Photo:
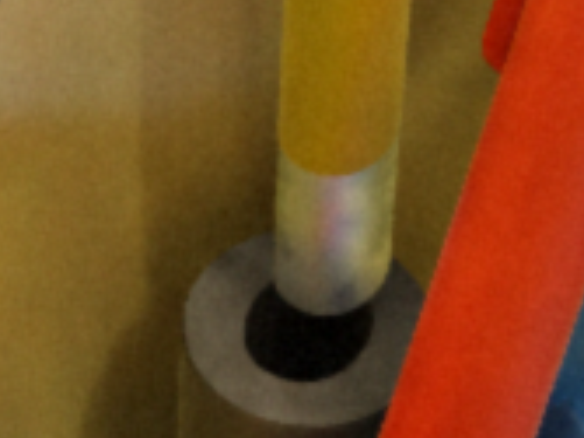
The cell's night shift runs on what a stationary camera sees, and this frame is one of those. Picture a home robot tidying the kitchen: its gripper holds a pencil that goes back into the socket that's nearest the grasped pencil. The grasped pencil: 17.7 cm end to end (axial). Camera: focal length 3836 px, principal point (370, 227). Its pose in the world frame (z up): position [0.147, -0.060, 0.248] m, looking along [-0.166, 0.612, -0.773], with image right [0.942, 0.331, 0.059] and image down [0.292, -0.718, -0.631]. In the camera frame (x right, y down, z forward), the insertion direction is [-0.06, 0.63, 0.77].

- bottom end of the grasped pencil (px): (330, 273)
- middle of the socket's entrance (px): (308, 325)
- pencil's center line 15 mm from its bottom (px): (339, 123)
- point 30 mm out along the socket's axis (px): (332, 13)
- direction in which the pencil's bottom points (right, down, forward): [-0.05, 0.63, 0.77]
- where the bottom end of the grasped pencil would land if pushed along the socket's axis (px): (329, 282)

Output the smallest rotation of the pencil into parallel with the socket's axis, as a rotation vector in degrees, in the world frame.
[0, 1, 0]

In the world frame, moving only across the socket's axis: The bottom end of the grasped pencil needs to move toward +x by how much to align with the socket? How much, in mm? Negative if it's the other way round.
-0.1

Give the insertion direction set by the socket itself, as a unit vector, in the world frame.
[0.00, 0.00, -1.00]

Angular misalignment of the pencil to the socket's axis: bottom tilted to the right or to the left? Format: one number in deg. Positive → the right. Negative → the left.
+1

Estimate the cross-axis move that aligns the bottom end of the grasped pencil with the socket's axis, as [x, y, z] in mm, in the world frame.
[-0.1, -3.8, 0.0]

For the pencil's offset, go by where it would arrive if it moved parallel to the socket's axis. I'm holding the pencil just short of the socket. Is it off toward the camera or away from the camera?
It's off away from the camera.

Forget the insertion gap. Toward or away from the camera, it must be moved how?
Toward the camera

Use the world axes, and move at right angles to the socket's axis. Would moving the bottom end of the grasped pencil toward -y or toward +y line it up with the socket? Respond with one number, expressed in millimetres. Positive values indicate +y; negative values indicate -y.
-3.8
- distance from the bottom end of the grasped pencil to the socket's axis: 3.8 mm
